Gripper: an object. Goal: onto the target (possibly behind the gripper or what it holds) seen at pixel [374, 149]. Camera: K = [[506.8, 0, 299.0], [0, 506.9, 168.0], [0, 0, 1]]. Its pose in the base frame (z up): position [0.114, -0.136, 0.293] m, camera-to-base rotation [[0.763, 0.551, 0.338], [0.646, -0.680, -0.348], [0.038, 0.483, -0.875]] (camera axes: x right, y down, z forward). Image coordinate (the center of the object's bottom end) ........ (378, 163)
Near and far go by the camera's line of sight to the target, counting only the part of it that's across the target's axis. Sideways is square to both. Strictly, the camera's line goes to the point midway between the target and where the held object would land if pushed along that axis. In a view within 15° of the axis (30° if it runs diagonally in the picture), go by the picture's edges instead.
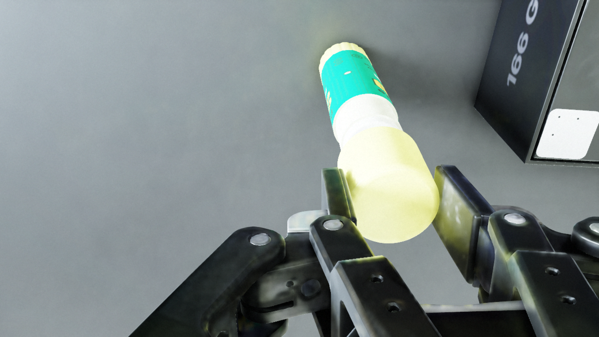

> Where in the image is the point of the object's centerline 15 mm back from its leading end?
(385, 184)
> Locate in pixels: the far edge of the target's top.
(383, 174)
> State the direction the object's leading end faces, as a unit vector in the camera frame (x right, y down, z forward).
[-0.03, -0.50, 0.87]
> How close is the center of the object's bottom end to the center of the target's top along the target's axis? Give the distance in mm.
19.3 mm
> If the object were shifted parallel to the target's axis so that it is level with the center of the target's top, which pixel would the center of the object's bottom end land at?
(370, 141)
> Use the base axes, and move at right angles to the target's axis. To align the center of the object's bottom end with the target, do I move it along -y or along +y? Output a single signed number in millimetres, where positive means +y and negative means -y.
-1.6
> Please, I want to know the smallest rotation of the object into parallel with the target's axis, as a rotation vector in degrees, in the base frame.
[-1, 0, 0]
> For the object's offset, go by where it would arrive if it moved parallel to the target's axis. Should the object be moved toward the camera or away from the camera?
away from the camera
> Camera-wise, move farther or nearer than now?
Farther
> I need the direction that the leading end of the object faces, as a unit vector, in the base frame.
[0.00, 0.02, -1.00]
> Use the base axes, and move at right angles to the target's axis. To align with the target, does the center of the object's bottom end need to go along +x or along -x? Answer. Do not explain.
+x
